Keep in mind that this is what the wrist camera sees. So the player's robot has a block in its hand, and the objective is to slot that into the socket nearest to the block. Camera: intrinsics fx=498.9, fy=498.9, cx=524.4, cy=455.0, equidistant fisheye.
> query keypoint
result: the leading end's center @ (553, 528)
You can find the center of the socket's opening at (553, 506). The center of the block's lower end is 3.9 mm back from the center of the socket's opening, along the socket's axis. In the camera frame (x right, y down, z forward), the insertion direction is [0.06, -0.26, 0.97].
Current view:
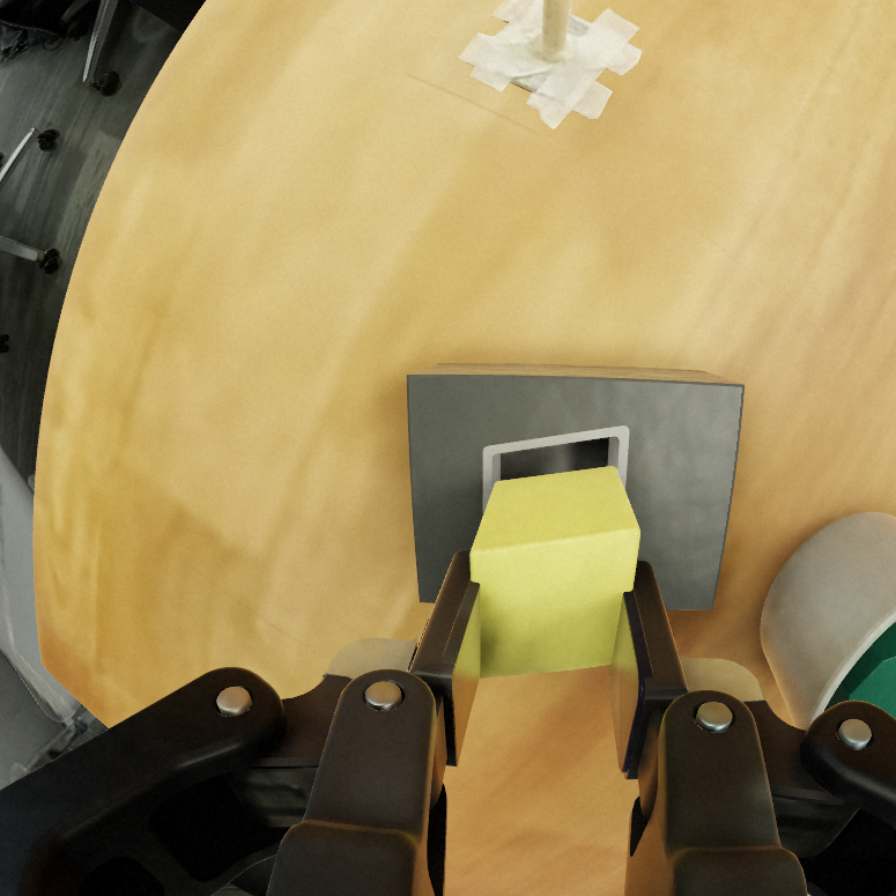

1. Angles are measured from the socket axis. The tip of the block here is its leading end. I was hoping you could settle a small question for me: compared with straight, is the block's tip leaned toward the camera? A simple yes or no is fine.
Yes
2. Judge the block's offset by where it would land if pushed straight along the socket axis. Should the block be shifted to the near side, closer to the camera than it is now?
Yes
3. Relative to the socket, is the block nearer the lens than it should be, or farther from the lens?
Farther
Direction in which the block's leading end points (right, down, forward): [0.06, -0.30, 0.95]
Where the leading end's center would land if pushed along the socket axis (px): (553, 522)
